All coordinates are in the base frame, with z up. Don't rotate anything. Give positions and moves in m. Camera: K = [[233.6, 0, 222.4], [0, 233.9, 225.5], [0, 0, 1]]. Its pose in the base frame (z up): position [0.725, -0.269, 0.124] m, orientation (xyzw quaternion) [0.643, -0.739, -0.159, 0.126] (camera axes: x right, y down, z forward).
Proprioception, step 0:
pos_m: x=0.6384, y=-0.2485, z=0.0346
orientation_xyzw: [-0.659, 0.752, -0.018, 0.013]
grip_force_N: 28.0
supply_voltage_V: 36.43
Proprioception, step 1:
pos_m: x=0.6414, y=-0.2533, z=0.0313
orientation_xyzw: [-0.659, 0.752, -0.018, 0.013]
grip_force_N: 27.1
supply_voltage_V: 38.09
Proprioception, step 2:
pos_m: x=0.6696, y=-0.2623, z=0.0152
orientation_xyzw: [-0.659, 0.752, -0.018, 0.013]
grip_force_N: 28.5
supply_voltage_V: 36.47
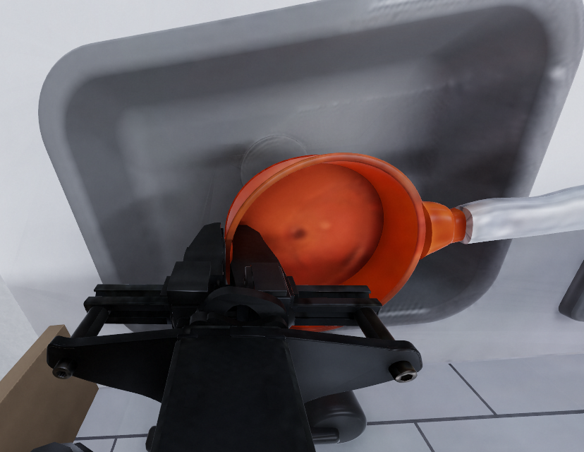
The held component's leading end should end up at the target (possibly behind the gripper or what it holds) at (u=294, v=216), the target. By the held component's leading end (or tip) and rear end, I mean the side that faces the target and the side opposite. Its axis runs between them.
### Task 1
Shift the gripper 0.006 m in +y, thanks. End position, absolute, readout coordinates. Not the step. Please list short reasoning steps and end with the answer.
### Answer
Now at x=0.6696, y=-0.2623, z=0.0152
Move by x=0.0000, y=0.0060, z=0.0000
x: 0.6696 + 0.0000 = 0.6696
y: -0.2623 + 0.0060 = -0.2563
z: 0.0152 + 0.0000 = 0.0152
=> x=0.6696, y=-0.2563, z=0.0152
